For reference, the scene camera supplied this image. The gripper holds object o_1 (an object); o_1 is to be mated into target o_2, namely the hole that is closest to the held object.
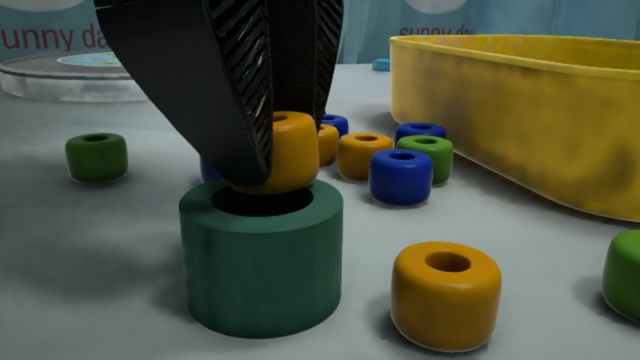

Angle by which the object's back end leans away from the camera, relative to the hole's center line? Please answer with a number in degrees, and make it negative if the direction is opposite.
2
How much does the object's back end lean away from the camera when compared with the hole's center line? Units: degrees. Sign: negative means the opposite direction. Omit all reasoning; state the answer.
2
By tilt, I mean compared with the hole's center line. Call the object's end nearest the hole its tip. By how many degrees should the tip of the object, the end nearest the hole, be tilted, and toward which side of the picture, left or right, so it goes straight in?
4° to the left
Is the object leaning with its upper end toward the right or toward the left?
Its upper end is leaning toward the left.
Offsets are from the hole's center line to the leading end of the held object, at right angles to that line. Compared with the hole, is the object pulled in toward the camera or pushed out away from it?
Pushed out
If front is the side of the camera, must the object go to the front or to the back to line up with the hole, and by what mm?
To the front, 9.4 mm.
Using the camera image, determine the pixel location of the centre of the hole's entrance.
(262, 197)
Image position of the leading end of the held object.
(273, 181)
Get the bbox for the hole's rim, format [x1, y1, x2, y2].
[210, 180, 313, 216]
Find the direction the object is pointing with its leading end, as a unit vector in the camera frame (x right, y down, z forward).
[0.07, 0.95, 0.30]
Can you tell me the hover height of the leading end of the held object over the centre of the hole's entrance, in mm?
1.3
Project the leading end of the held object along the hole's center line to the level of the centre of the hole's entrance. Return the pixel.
(273, 185)
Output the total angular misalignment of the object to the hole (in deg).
5
